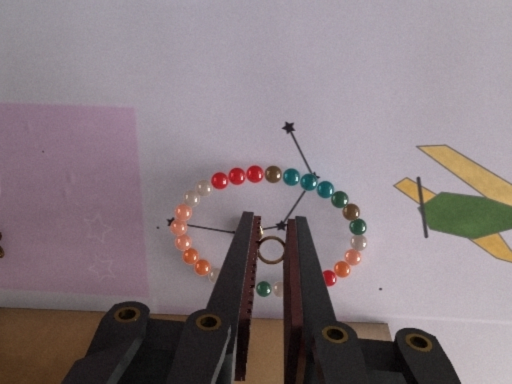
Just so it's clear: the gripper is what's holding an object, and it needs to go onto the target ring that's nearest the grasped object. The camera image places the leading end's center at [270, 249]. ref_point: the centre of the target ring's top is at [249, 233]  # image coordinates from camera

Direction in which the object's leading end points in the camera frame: [0.05, -0.30, 0.95]
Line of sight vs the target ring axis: 26.8°
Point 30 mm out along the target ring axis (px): [243, 267]
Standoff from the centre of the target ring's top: 17 mm
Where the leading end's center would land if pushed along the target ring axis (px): [271, 230]

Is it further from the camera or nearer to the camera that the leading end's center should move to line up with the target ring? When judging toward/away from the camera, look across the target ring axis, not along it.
Further

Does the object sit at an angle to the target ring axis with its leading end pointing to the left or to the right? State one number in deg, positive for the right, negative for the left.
-0.2

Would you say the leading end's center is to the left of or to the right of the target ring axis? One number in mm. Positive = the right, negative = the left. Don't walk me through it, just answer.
10

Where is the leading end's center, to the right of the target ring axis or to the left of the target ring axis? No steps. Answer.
Right
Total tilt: 3.3°
